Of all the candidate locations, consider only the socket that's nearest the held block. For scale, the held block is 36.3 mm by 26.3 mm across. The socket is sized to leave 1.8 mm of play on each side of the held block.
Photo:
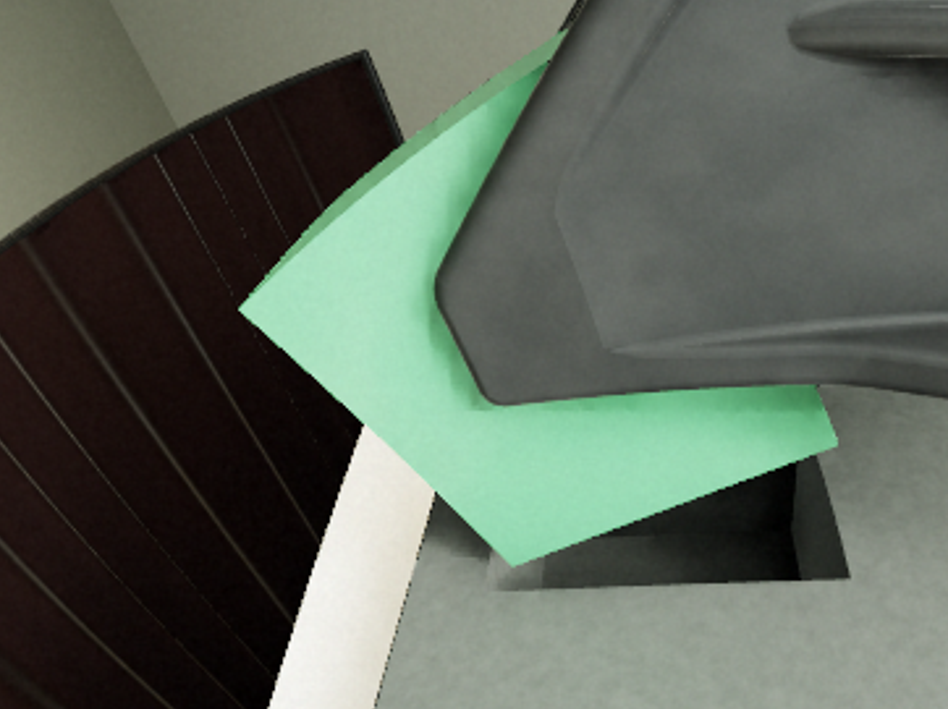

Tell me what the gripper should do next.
Tilt the held block's upper end 23° right, pivoting on its leading end. Then push it straight in.
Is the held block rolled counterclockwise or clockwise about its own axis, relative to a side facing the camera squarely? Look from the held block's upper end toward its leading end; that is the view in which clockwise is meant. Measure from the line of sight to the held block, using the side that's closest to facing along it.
Clockwise
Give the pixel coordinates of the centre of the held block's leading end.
(656, 427)
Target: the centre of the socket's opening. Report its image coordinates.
(662, 488)
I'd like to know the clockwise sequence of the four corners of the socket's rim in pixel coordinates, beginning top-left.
(514, 427), (800, 406), (851, 579), (483, 592)
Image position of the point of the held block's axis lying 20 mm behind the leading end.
(554, 285)
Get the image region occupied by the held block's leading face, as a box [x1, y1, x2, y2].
[512, 305, 839, 567]
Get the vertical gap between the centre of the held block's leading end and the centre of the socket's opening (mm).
9
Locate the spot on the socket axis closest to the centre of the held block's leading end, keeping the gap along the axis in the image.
(655, 428)
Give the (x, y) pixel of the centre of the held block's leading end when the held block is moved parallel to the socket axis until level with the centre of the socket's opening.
(663, 486)
